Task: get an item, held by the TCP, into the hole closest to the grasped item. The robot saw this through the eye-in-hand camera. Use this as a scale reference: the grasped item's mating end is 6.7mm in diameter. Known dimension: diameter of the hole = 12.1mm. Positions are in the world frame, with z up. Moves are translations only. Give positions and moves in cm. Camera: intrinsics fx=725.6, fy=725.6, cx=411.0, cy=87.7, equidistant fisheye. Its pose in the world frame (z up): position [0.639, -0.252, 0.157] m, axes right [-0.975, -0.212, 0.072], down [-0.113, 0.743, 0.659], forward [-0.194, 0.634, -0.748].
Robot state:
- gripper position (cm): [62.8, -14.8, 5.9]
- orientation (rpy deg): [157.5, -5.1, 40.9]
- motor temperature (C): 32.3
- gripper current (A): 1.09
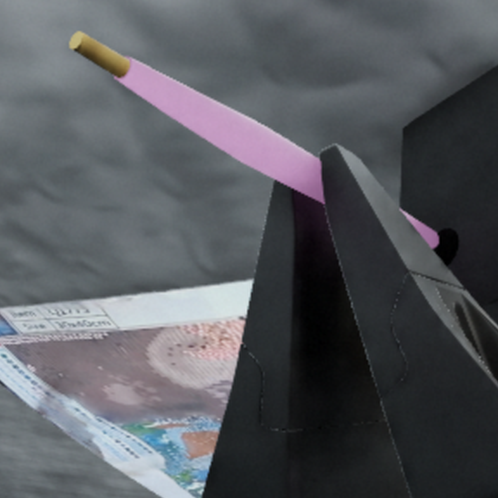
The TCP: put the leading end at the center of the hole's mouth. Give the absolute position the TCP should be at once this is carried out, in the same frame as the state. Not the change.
[62.5, -14.9, 6.2]

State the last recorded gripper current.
1.09 A
